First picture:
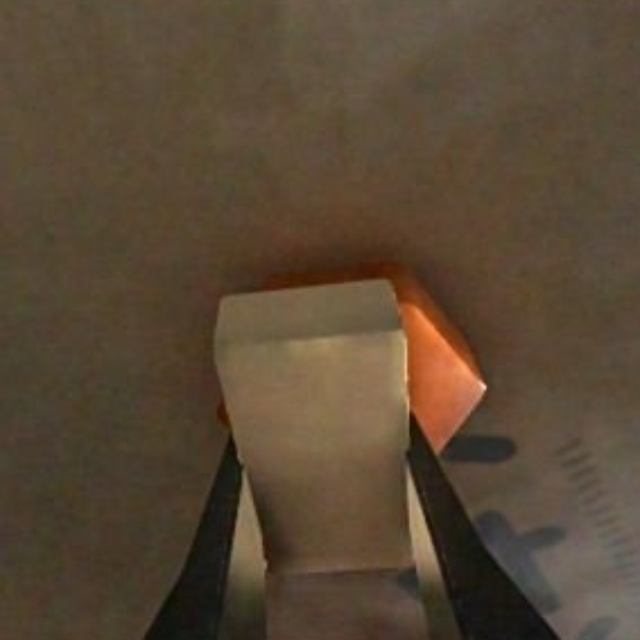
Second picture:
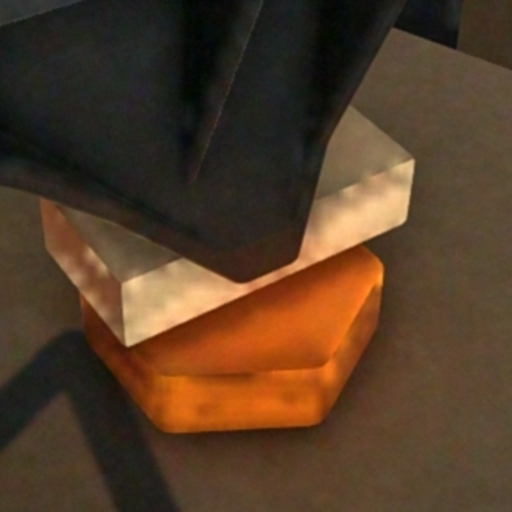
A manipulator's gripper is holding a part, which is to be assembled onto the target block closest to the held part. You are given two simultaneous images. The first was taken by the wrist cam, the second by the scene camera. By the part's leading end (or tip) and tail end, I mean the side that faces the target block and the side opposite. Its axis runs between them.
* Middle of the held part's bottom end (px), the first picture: [321, 409]
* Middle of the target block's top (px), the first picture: [348, 405]
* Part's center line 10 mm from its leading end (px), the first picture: [324, 450]
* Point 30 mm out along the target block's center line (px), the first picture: [365, 546]
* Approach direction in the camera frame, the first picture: [0.02, -0.51, 0.86]
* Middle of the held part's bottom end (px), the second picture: [227, 237]
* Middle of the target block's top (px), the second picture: [232, 272]
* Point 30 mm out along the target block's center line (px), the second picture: [231, 133]
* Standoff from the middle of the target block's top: 3 mm
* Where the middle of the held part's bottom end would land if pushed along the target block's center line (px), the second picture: [227, 249]
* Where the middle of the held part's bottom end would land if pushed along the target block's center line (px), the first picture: [320, 398]
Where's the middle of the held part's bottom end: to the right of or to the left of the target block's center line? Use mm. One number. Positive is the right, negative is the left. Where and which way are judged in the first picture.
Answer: -5
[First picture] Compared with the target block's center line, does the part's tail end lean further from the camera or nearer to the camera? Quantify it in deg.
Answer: 1 degree nearer
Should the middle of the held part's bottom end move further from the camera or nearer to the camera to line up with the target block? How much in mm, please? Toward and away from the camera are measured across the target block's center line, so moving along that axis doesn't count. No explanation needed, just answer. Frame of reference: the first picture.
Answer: 2 mm further
